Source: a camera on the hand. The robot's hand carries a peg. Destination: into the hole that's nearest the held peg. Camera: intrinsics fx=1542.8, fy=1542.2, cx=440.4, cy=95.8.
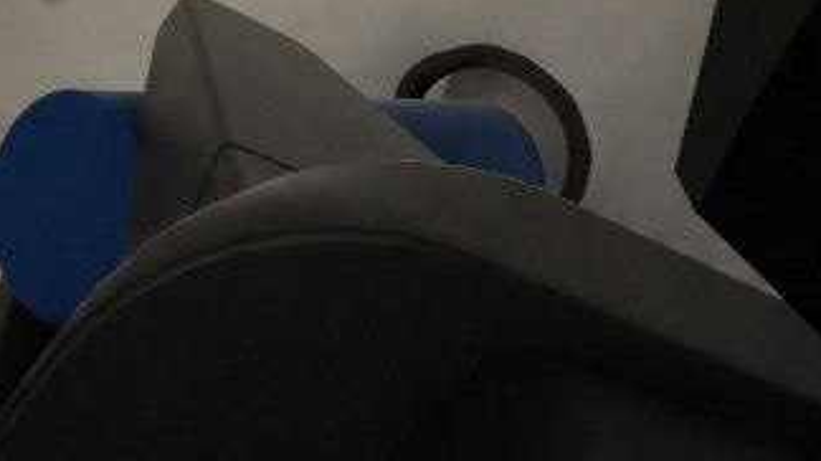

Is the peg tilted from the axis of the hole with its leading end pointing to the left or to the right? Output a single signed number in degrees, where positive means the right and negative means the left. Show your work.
Leading end at [474, 186]
30 mm back along its center line: [257, 198]
If it were straight, that would be at [329, 329]
The difference has a component of 83.1 px to the left
At about 11.95 px/mm, that's 83.1 / 11.95 = 7.0 mm
Its back end leans asin(7.0 / 30) = 13° that way, so its leading end points to the right
Final answer: +13
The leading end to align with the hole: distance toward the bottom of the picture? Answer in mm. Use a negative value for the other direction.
+1.5
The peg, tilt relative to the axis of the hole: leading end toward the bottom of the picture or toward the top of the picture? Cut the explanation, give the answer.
down
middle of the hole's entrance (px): [488, 148]
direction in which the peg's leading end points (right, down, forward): [0.57, 0.02, 0.82]
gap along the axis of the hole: 13.0 mm
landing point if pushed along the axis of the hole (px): [521, 139]
